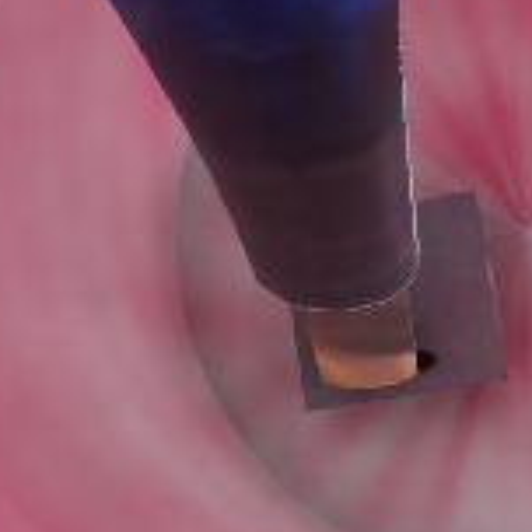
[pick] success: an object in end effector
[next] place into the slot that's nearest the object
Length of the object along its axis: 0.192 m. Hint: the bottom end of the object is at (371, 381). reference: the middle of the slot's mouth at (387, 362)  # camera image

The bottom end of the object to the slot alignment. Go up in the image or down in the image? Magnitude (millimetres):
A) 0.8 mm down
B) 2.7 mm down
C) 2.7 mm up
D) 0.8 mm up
C

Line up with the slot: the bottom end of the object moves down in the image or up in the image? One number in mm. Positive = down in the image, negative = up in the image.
-2.7

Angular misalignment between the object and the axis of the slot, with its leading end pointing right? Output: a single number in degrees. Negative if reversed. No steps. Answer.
-1.4

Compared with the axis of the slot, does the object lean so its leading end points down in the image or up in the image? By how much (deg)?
Down, 15.3°

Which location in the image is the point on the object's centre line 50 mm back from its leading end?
(346, 268)

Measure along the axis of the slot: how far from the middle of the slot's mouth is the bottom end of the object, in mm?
Hard to tell from nearly end-on: about 0 to 22 mm. A look from the side would settle it.

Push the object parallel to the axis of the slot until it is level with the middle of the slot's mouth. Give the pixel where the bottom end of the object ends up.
(377, 381)
